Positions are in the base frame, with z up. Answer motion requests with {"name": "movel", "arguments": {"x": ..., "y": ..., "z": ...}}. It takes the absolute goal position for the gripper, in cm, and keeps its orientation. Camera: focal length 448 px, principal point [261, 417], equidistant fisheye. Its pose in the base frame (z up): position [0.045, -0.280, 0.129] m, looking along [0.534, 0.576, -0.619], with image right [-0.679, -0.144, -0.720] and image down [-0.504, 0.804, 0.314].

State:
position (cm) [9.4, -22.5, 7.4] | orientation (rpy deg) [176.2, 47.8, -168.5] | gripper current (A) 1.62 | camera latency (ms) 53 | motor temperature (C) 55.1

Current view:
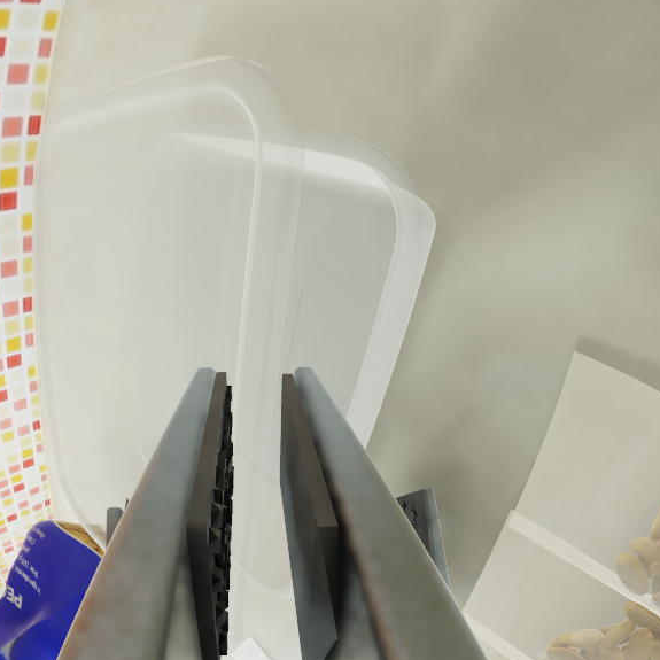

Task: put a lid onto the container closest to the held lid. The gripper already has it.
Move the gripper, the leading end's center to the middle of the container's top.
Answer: {"name": "movel", "arguments": {"x": 9.1, "y": -21.7, "z": 3.8}}

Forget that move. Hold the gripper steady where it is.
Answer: {"name": "movel", "arguments": {"x": 9.4, "y": -22.5, "z": 7.4}}
